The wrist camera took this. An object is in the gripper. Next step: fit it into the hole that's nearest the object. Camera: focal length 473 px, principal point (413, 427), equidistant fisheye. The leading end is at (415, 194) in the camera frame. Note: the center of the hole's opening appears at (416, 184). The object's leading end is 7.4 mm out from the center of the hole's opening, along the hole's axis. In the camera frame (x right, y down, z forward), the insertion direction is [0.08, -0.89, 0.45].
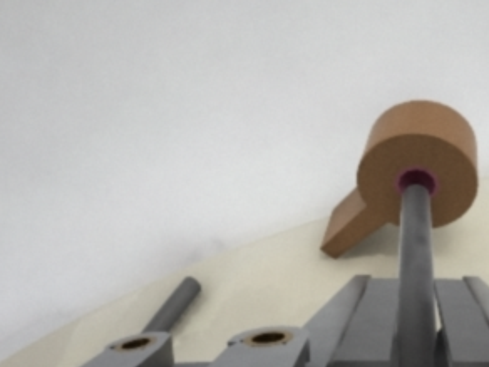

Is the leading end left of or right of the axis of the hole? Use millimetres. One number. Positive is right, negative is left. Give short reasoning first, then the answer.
Leading end at (415, 194), hole at (416, 184)
Gap along the axis ≈ 7.4 mm
Pushed straight in, it lands at (417, 185)
Its miss has a component of 0.4 px right
Scale that way ≈ 2.38 px/mm
Offset = 0.4 / 2.38 = 0.2 mm
Final answer: 0.2

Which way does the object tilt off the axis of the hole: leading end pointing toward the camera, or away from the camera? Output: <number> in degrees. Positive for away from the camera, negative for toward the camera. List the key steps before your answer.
If it were straight, the object would be seen about 35° from end-on
It's seen about 24° from end-on
Its tail end leans 35 - 24 = 11° toward the camera, so its leading end points away from the camera
Final answer: 11

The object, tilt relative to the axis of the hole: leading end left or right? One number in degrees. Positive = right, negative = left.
-3
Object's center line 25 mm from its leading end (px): (415, 222)
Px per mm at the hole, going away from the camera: 1.9
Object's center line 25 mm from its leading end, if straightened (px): (410, 232)
